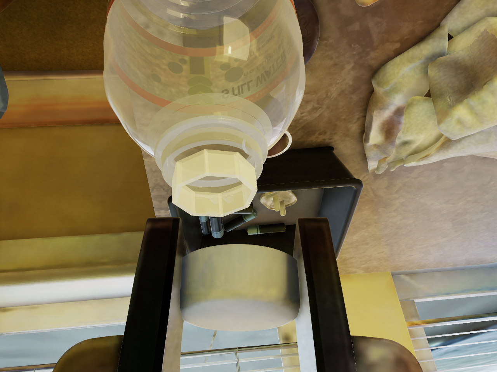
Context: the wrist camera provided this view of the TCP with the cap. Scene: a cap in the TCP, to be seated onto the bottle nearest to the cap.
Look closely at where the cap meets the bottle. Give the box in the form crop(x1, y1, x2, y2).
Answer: crop(90, 82, 380, 372)
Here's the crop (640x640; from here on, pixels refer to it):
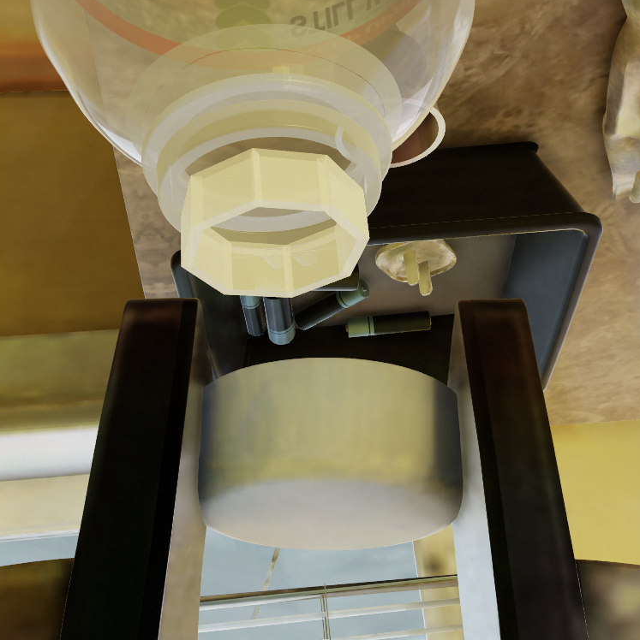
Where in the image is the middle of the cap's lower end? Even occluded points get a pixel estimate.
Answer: (327, 413)
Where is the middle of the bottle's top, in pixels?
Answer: (275, 252)
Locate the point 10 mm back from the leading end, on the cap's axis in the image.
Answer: (326, 508)
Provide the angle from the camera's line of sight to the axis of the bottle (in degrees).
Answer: 58
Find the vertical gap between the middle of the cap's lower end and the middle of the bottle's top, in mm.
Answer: 23
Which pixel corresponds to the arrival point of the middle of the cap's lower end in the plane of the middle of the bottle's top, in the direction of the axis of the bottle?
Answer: (310, 226)
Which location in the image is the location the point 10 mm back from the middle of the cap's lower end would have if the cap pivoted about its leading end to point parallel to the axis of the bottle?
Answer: (336, 508)
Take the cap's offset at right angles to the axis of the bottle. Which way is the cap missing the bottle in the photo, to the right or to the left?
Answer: It's missing it to the right.
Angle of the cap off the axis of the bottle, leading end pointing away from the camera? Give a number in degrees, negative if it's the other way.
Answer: -1
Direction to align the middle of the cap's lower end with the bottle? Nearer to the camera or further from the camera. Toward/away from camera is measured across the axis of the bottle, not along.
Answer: further
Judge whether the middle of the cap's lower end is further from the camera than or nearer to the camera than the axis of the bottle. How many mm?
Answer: 5 mm nearer
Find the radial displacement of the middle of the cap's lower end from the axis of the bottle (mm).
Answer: 7
